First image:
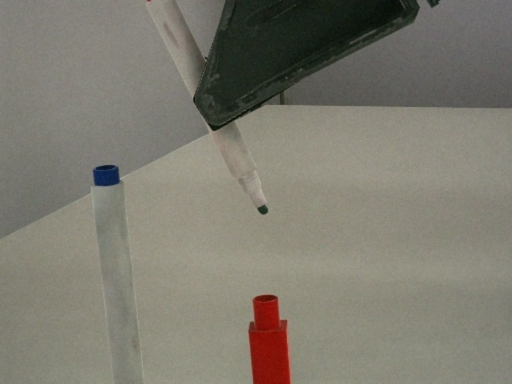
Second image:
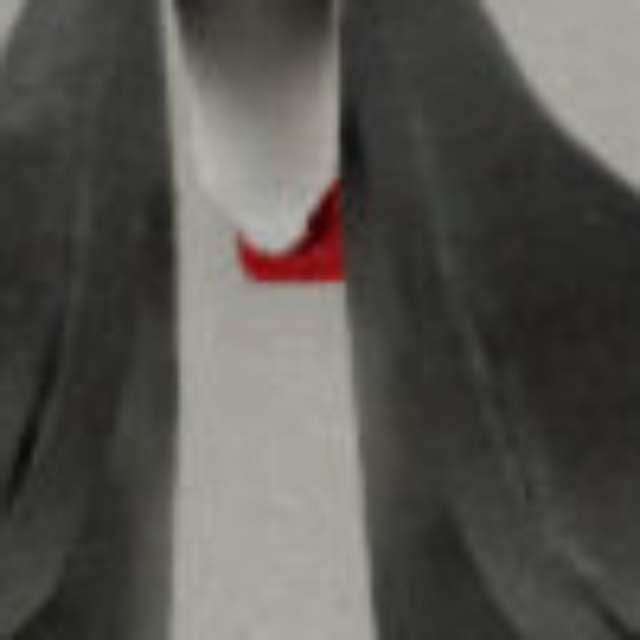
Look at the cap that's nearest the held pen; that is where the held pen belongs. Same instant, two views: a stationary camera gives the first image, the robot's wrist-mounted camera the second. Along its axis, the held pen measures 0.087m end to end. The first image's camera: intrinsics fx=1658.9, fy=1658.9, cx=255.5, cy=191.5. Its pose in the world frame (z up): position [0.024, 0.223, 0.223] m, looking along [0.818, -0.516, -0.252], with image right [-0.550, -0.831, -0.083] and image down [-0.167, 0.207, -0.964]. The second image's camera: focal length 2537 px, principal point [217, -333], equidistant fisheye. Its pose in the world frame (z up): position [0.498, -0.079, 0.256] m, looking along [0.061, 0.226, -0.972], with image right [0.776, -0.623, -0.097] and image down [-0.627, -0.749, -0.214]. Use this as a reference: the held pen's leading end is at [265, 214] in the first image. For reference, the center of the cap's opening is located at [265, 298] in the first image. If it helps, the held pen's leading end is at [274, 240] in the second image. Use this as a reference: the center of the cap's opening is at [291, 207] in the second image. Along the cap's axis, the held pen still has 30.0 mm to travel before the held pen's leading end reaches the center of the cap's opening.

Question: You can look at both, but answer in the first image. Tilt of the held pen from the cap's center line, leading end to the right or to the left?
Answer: Right
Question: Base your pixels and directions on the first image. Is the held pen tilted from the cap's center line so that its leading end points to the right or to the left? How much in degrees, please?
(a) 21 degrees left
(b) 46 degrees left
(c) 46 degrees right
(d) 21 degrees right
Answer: d
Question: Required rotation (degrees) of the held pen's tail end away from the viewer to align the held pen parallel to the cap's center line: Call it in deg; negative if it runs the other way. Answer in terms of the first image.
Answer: -5
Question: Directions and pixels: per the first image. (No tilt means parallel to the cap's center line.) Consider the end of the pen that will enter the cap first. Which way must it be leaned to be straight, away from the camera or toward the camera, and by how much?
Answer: Away from the camera, 5°
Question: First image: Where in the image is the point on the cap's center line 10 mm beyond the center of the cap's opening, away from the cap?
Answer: [262, 270]
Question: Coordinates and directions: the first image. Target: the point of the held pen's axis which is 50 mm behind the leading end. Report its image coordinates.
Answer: [200, 83]
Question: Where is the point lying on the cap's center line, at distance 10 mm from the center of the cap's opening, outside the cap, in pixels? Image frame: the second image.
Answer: [283, 207]
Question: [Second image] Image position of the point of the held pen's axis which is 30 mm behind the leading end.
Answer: [259, 66]
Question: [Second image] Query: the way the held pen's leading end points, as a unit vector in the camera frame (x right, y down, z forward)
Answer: [0.05, 0.56, 0.83]
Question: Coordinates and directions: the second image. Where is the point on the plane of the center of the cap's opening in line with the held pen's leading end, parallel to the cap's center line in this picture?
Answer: [301, 237]
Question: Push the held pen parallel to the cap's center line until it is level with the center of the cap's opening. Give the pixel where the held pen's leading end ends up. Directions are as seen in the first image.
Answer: [272, 297]
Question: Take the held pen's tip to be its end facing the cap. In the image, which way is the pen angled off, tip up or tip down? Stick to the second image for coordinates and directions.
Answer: Tip down
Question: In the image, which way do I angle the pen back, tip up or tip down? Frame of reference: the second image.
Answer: Tip up
